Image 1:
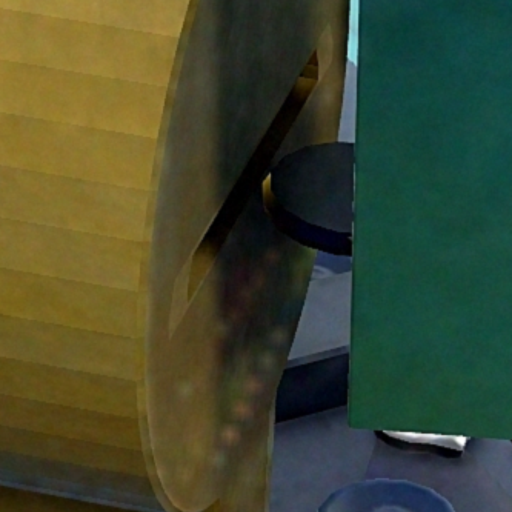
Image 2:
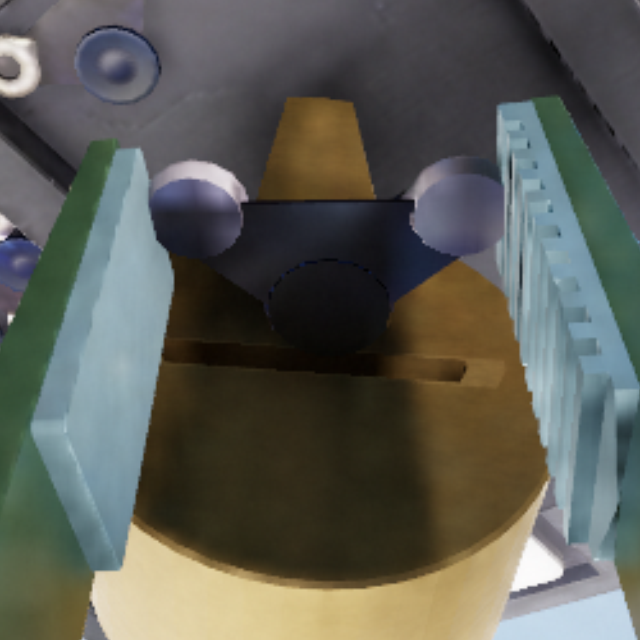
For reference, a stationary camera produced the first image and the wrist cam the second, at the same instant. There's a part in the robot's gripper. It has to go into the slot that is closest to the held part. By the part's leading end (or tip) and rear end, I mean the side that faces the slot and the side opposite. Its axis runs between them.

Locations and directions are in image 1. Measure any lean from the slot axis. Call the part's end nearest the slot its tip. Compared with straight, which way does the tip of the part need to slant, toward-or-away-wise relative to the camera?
Away from the camera
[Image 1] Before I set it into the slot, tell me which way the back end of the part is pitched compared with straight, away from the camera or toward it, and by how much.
Away from the camera by 7°
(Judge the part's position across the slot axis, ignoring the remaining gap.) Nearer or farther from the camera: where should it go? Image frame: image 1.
farther
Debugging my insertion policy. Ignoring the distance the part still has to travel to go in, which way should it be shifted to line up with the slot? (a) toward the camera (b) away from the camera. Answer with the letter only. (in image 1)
b
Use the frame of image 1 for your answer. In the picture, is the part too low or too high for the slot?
It's too low in the picture.
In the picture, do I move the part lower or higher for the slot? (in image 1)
Move it higher in the picture.
